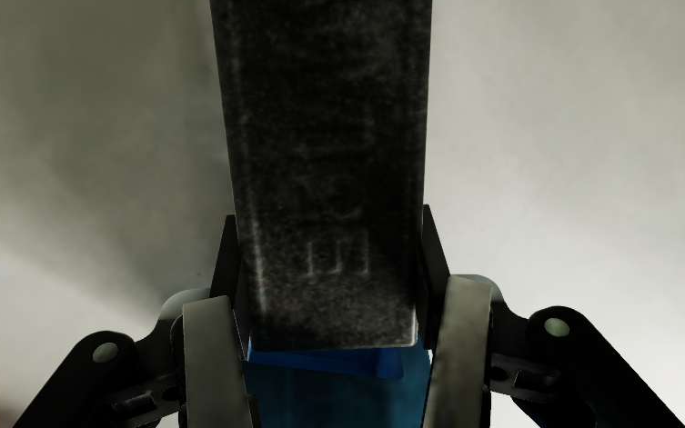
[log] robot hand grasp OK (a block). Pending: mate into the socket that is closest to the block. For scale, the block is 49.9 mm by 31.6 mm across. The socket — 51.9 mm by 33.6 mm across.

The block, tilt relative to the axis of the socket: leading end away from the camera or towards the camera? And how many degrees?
7 degrees towards
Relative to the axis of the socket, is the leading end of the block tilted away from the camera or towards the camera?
towards
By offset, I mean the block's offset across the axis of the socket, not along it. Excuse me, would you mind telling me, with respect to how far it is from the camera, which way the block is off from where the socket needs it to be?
Too near the camera
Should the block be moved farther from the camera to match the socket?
Yes
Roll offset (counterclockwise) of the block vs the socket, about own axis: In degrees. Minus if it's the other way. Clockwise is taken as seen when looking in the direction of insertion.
1
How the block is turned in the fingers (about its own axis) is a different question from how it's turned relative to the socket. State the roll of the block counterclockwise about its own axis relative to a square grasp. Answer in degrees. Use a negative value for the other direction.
0
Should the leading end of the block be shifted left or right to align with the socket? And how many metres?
0.002 m left
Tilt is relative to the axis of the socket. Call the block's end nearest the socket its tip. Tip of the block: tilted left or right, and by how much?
Right by 13°
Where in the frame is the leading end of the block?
(333, 321)
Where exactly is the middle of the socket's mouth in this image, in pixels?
(326, 331)
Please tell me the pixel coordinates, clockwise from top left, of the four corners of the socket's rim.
(258, 289), (394, 307), (404, 380), (243, 361)
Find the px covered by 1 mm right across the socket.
2.9
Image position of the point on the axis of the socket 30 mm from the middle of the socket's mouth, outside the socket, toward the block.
(342, 265)
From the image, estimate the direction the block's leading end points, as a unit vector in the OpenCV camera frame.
[0.02, 0.92, 0.40]
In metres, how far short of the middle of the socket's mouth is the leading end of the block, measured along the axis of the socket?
0.011 m
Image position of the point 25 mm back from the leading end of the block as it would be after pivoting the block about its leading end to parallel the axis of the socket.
(348, 262)
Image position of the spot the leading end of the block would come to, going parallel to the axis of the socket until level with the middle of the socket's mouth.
(328, 343)
